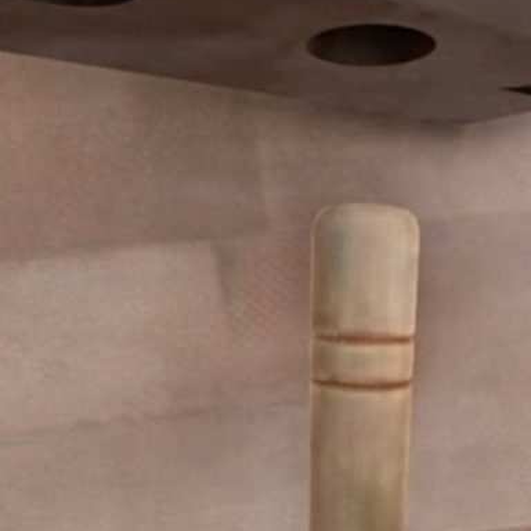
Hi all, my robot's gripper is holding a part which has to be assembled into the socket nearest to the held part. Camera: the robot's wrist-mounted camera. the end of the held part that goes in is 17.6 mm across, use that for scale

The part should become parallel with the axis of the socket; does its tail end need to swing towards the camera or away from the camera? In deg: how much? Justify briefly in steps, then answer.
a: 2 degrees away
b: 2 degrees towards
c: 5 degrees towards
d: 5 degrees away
Leading end at (365, 206)
50 mm back along its center line: (358, 501)
If it were straight, that would be at (360, 490)
The difference has a component of 11.9 px towards the camera
At about 2.68 px/mm, that's 11.9 / 2.68 = 4.4 mm
Its tail end leans asin(4.4 / 50) = 5° that way, so its leading end points away from the camera
Answer: d
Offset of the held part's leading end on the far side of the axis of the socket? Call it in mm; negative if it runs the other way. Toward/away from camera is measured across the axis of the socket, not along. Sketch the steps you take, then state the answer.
Leading end at (365, 206), socket at (370, 47)
Gap along the axis ≈ 21.0 mm
Pushed straight in, it lands at (368, 57)
Its miss has a component of 9.5 px away from the camera
Scale that way ≈ 2.18 px/mm
Offset = 9.5 / 2.18 = 4.4 mm
Answer: 4.4
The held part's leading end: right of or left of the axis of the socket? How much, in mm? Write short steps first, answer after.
Leading end at (365, 206), socket at (370, 47)
Gap along the axis ≈ 21.0 mm
Pushed straight in, it lands at (368, 57)
Its miss has a component of 2.0 px left
Scale that way ≈ 6.94 px/mm
Offset = 2.0 / 6.94 = 0.3 mm
Answer: Left, 0.3 mm
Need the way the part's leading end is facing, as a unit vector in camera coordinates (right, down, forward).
[0.02, -0.98, -0.19]
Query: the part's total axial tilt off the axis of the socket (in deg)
5 degrees
